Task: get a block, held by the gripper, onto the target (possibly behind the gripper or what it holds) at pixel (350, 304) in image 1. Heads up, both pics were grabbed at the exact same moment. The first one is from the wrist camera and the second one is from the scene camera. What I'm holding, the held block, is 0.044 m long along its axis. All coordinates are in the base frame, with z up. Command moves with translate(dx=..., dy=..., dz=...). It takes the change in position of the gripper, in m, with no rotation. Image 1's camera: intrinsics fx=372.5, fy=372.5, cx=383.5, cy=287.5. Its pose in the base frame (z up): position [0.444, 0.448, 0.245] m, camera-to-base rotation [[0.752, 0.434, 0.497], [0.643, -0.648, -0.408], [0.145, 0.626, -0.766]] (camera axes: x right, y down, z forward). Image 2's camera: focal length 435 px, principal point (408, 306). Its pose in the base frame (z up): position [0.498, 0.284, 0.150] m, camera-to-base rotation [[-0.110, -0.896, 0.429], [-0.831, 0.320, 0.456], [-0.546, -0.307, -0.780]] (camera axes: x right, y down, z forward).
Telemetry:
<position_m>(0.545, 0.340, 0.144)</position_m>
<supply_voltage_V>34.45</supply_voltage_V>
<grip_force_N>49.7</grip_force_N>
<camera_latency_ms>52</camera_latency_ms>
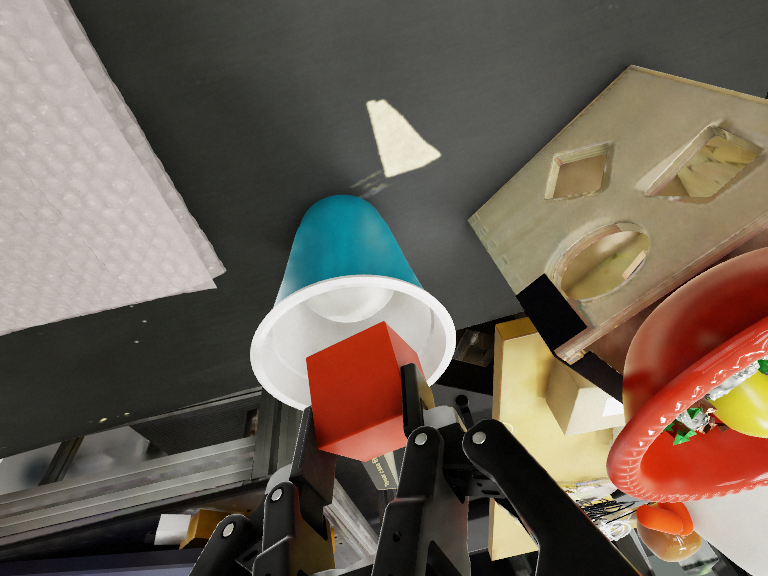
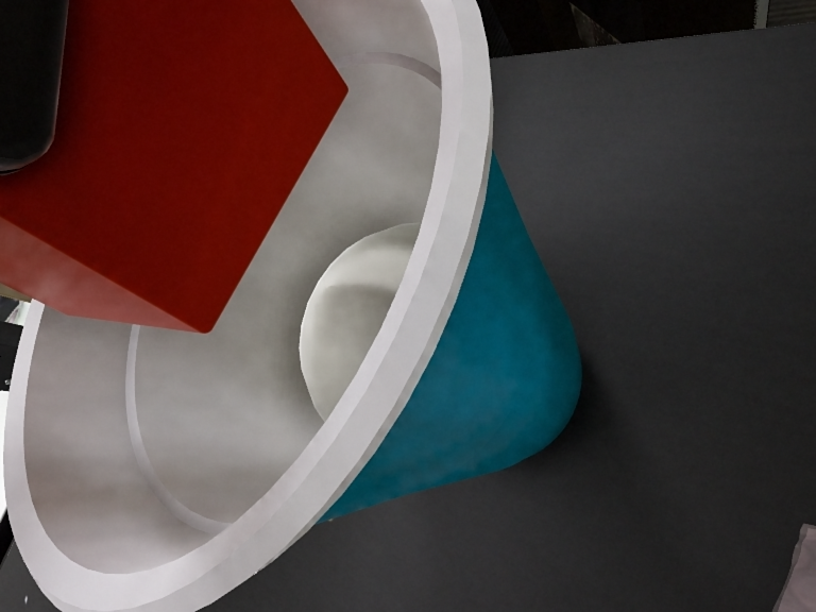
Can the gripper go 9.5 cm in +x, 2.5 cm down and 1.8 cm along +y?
translate(dx=0.095, dy=0.018, dz=-0.025)
